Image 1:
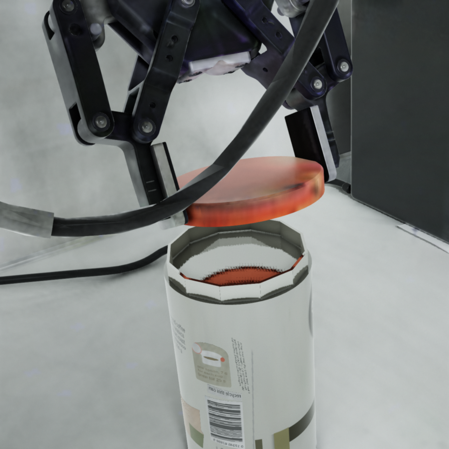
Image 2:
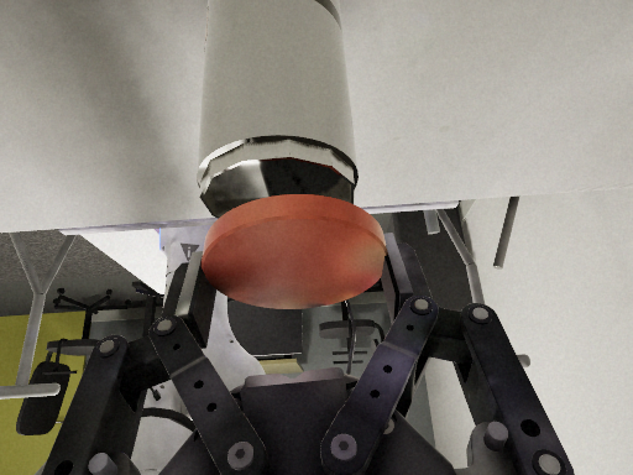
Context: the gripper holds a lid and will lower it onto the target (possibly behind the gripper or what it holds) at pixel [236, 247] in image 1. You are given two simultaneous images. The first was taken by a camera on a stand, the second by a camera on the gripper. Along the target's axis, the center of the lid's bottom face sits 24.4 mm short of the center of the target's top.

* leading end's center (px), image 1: [244, 198]
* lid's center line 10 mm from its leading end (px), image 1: [241, 178]
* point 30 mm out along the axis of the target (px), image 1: [231, 191]
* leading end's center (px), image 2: [295, 250]
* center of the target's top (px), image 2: [279, 200]
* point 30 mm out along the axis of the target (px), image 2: [280, 263]
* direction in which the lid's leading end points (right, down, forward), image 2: [-0.06, -0.83, 0.55]
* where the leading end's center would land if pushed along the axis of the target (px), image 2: [293, 200]
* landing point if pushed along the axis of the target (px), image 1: [247, 243]
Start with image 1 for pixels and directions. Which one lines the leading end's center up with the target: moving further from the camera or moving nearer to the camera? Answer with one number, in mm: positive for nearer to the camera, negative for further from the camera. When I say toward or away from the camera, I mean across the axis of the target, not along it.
+2.8
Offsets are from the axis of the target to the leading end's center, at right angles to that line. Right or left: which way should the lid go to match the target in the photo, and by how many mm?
Left, 5.7 mm
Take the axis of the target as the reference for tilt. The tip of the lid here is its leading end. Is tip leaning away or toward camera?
toward
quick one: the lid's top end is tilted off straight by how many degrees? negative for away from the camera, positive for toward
-9°
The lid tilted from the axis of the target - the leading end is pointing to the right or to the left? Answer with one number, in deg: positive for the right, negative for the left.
+4
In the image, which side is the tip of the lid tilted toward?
Right
